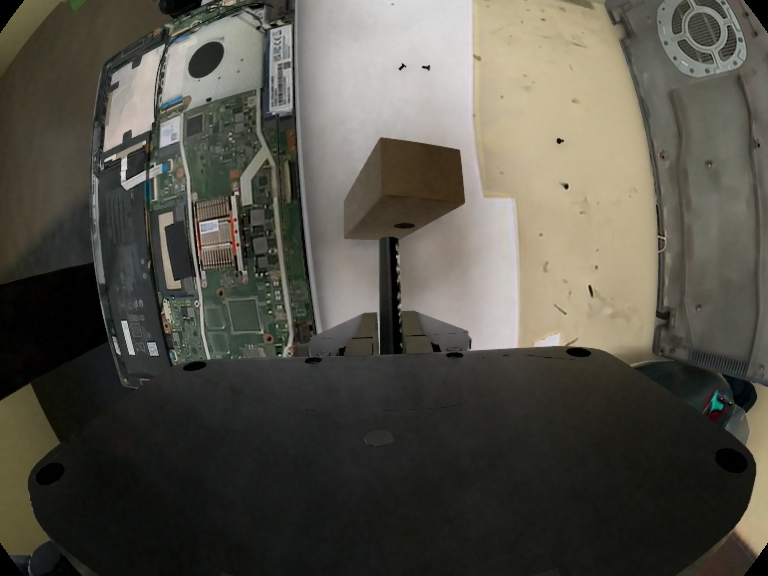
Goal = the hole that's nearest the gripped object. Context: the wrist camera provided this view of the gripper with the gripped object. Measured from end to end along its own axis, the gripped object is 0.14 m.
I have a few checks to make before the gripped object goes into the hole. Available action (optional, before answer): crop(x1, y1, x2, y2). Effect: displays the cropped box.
crop(330, 200, 460, 330)
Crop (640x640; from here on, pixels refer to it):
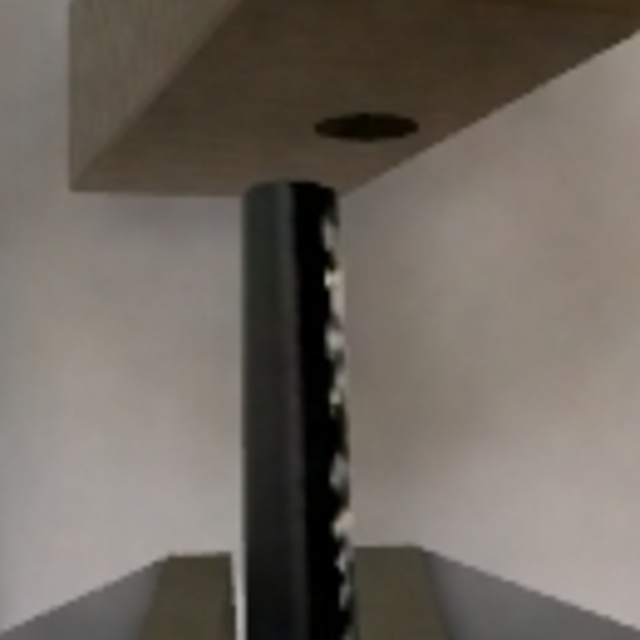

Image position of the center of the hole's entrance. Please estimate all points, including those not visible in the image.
(367, 127)

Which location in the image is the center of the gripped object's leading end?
(290, 195)

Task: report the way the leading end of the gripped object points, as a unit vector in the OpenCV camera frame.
[-0.03, -0.99, 0.13]

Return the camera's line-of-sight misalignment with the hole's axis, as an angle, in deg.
77 degrees

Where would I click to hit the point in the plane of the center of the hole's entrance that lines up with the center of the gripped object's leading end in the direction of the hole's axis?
(288, 125)

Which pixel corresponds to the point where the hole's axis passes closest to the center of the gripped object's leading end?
(370, 197)

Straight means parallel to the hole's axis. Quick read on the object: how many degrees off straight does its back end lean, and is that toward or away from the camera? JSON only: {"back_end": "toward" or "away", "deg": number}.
{"back_end": "toward", "deg": 5}

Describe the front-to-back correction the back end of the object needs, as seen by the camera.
Leaning away from the camera

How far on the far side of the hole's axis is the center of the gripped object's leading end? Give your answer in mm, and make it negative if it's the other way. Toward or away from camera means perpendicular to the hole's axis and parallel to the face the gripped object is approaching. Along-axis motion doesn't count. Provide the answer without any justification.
-2
